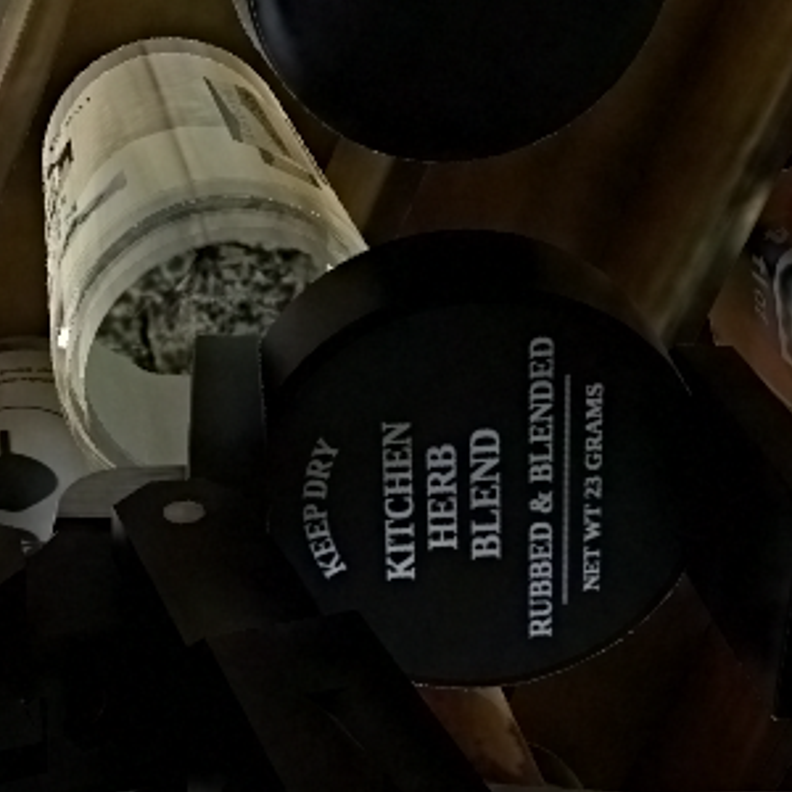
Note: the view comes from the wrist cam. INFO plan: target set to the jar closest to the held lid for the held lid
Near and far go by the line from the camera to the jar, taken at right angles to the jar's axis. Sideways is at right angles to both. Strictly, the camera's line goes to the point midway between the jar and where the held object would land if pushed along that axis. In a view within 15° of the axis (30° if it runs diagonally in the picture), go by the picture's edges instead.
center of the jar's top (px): [237, 387]
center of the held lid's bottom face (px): [454, 428]
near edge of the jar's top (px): [170, 240]
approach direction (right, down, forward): [-0.09, -0.27, 0.96]
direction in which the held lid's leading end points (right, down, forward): [0.02, -0.32, 0.95]
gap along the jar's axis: 24.2 mm
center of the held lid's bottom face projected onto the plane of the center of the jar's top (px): [401, 337]
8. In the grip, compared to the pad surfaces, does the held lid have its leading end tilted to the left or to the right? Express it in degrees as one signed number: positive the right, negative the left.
0
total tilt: 7°
